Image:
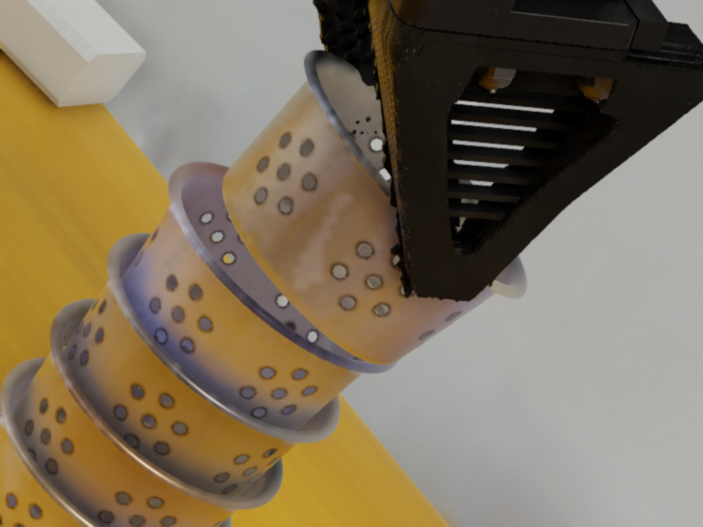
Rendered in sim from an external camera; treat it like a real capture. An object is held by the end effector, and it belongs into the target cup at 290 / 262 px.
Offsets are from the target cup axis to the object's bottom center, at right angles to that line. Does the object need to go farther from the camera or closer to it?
Farther from the camera, by 31.5 mm.
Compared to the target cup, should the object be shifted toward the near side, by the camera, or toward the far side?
Toward the far side, 31.5 mm.
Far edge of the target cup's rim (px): (320, 228)
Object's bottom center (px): (307, 269)
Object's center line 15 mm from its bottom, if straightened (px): (347, 224)
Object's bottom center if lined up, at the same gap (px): (324, 224)
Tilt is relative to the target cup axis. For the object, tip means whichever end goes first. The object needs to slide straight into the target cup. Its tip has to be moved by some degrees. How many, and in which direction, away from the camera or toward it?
4 degrees, away from the camera.
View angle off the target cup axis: 69°
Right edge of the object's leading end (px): (392, 362)
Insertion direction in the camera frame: [-0.62, 0.70, 0.34]
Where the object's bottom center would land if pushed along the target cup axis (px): (272, 310)
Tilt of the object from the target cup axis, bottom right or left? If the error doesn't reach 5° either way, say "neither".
Left
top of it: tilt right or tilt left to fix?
left
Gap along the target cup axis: 13.6 mm
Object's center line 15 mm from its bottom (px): (354, 228)
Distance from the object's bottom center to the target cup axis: 31.8 mm
